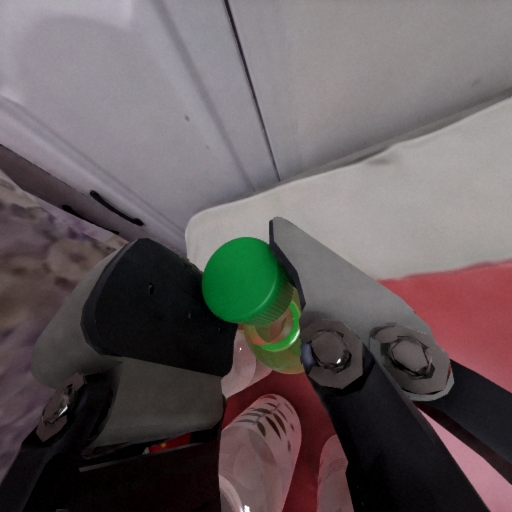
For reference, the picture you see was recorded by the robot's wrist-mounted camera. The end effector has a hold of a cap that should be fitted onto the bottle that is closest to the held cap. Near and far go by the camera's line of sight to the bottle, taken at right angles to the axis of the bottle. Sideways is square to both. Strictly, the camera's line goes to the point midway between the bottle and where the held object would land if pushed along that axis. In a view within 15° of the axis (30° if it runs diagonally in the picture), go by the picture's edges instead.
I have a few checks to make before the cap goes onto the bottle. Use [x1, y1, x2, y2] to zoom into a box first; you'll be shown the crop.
[190, 220, 360, 390]
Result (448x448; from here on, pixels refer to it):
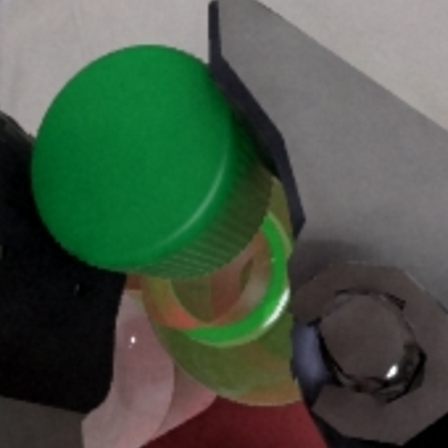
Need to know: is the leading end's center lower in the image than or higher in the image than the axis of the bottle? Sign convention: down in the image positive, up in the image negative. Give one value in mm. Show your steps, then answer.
Leading end at [180, 179], bottle at [211, 261]
Gap along the axis ≈ 30.4 mm
Pushed straight on, it lands at [224, 213]
Its miss has a component of 48.0 px up in the image
Scale that way ≈ 4.73 px/mm
Offset = 48.0 / 4.73 = 10.1 mm
Answer: -10.1
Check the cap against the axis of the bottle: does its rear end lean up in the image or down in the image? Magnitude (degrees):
2° down
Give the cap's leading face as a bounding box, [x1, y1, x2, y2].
[97, 91, 275, 280]
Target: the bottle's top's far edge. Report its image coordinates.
[154, 226]
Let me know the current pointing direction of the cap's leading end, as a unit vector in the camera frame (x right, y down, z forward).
[0.38, 0.37, 0.85]
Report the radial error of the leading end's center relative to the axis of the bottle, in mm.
10.4
